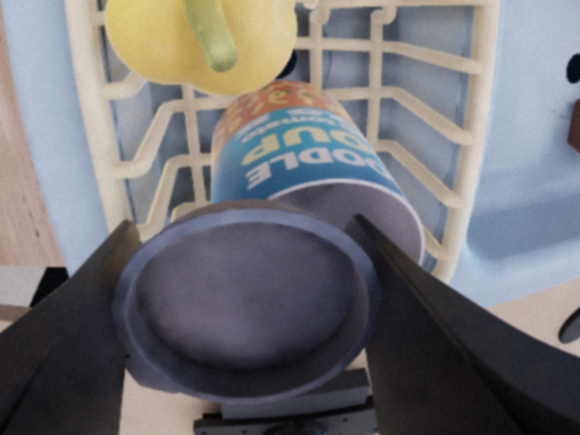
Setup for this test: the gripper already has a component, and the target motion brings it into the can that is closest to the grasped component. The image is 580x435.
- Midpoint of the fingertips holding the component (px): (239, 226)
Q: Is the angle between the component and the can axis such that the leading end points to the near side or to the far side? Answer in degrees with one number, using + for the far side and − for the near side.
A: 6
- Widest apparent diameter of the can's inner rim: 213 px
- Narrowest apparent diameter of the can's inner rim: 150 px
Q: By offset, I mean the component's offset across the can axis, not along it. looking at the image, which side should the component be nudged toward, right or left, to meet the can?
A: right
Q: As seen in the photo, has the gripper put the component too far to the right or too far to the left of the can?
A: It has put it too far to the left.
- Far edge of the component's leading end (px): (264, 366)
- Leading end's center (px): (246, 296)
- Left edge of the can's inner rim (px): (216, 293)
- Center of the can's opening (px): (321, 273)
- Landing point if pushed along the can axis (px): (244, 280)
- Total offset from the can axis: 21.5 mm
